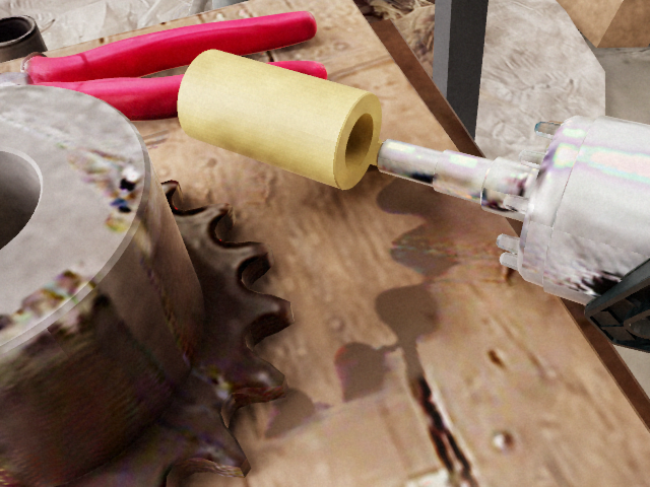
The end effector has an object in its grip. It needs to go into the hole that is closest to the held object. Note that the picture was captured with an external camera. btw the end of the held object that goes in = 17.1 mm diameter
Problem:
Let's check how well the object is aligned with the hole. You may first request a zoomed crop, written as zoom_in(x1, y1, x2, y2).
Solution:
zoom_in(280, 10, 570, 300)
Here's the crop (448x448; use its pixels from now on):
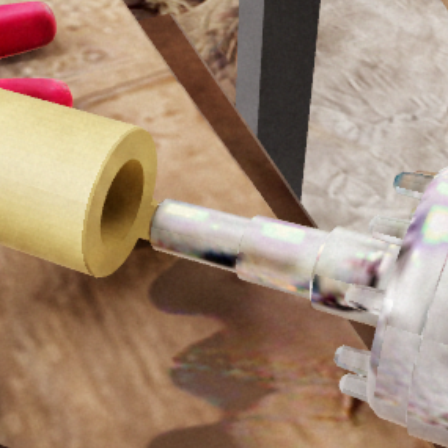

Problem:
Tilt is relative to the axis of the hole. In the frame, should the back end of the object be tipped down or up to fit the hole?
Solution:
down

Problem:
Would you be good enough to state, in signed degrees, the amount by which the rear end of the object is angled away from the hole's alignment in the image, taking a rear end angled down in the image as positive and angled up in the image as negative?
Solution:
-2°

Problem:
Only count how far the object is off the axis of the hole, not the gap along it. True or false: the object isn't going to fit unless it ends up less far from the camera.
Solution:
True

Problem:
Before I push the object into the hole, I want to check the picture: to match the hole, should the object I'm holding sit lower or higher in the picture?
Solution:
higher

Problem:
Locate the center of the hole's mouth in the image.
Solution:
(122, 204)

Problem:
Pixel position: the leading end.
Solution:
(158, 223)

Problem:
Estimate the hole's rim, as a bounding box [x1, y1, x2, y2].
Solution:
[100, 159, 143, 248]

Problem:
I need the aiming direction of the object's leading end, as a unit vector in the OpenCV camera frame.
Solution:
[-0.86, -0.29, 0.43]

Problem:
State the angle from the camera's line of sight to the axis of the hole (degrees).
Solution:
68 degrees

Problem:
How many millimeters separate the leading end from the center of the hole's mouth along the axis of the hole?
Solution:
6 mm

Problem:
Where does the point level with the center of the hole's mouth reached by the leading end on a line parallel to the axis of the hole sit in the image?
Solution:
(135, 215)
